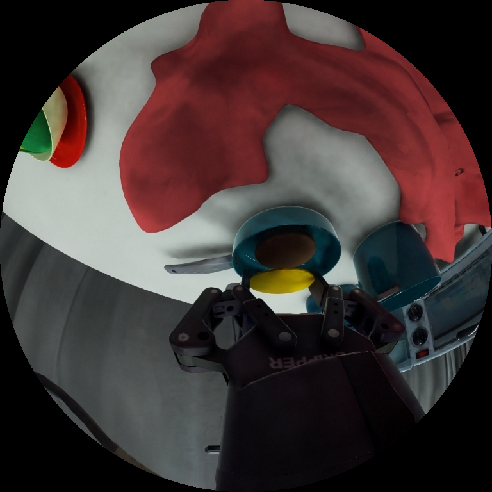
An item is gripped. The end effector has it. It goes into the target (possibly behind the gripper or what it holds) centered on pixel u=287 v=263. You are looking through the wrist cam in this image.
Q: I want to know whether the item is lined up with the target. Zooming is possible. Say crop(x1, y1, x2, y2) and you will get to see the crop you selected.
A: crop(180, 150, 380, 350)
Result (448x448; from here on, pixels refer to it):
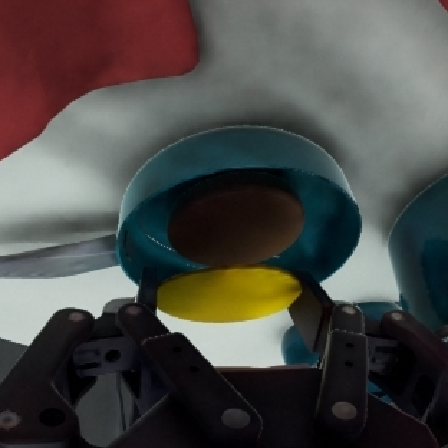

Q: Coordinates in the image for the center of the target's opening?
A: (240, 255)

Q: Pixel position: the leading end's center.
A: (226, 295)

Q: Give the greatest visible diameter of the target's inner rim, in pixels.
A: 241 px

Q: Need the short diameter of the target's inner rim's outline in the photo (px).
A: 134 px

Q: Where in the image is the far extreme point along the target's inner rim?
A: (243, 305)

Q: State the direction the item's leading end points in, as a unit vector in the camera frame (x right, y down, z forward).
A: [0.04, -0.83, 0.55]

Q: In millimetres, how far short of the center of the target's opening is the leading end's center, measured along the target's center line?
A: 17 mm

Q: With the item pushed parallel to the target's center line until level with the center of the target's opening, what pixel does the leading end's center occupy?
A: (224, 262)

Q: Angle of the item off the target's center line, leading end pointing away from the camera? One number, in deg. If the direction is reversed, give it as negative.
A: -4

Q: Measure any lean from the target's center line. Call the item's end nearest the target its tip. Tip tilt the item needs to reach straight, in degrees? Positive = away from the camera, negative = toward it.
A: +4°

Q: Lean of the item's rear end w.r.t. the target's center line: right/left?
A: left

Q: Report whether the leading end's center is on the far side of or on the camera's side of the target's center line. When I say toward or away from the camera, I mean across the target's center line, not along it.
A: far side
